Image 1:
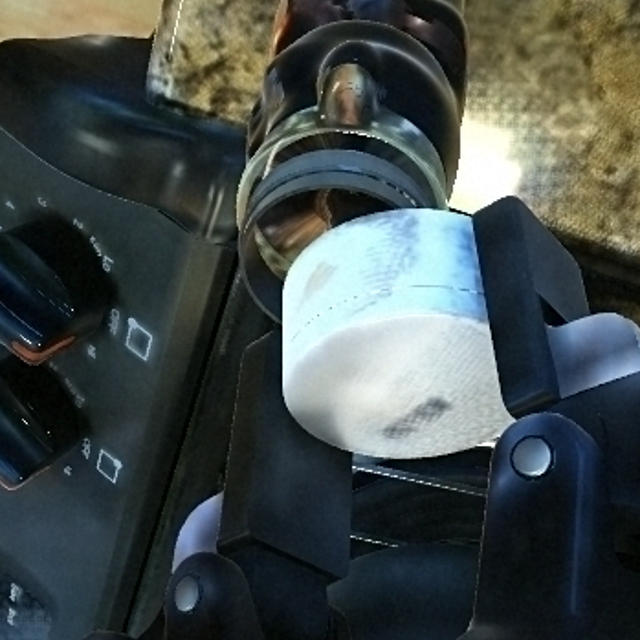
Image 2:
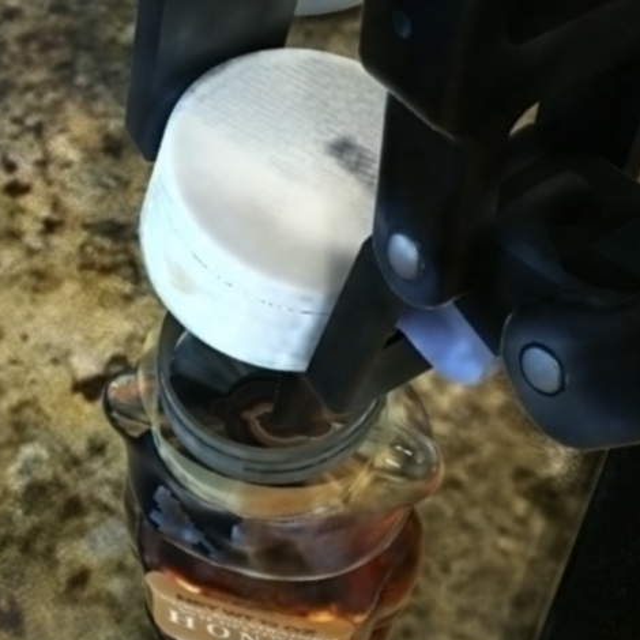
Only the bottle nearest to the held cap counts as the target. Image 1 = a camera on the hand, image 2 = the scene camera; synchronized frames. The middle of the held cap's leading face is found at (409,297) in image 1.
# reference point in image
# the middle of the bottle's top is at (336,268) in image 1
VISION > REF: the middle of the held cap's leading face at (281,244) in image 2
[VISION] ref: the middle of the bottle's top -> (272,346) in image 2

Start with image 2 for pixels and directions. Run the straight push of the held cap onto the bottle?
No. Tilt the held cap's rear end 13° left and 4° towards the camera, pivoting on its leading end. Move the held cap 12.5 mm towards the camera. Then slide it straight on.
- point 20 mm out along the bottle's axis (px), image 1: (325,344)
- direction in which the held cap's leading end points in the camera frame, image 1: [-0.08, -0.75, 0.66]
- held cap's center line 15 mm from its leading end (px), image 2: (307,182)
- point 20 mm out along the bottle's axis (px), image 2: (273,279)
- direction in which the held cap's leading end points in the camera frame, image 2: [-0.13, 0.44, 0.89]
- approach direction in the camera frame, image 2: [0.09, 0.40, 0.91]
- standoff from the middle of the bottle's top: 7.6 mm
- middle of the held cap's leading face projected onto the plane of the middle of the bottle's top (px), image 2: (280,271)
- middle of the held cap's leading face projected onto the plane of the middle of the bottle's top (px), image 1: (410,270)
